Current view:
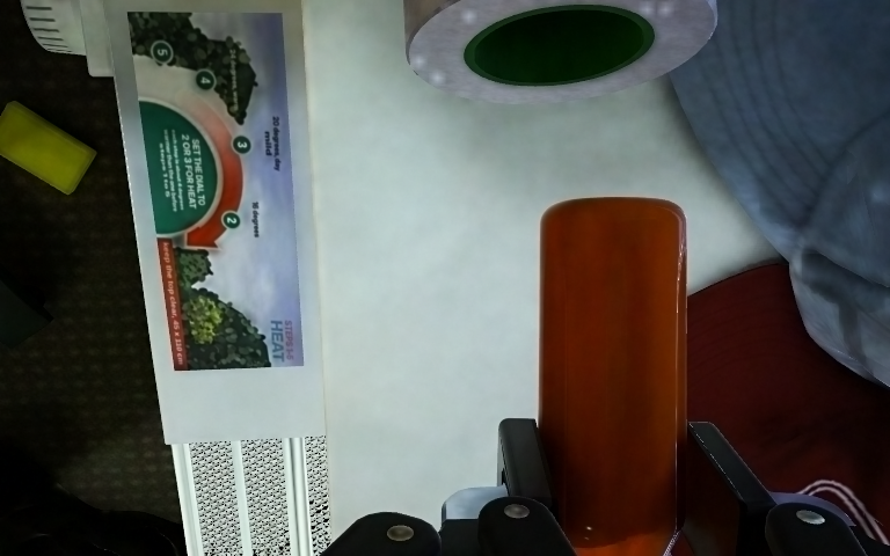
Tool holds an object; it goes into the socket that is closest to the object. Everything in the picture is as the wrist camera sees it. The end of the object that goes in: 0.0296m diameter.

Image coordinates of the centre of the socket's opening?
(557,50)
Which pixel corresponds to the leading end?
(612,202)
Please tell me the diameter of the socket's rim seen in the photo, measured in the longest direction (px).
172
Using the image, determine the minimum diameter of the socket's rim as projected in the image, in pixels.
70
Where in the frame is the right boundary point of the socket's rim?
(644,38)
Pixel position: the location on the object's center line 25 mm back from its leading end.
(611,323)
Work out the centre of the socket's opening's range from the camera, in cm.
16.8 cm
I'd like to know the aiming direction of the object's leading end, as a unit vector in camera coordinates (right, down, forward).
[0.01, -1.00, 0.00]
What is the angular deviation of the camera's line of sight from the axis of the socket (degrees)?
66
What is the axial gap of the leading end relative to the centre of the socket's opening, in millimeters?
32
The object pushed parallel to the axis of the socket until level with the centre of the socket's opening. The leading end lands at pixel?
(599,51)
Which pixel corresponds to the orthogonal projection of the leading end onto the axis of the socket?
(568,202)
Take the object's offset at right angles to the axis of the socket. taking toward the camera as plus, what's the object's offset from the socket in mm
-4 mm
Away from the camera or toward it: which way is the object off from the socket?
away
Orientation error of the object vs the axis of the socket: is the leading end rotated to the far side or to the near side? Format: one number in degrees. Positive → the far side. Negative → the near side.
-7
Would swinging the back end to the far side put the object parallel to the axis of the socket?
No
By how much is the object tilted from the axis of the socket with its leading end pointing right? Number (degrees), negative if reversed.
5
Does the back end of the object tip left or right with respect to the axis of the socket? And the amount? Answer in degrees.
5° left
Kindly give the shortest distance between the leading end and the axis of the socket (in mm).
9
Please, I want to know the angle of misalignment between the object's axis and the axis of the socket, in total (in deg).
8
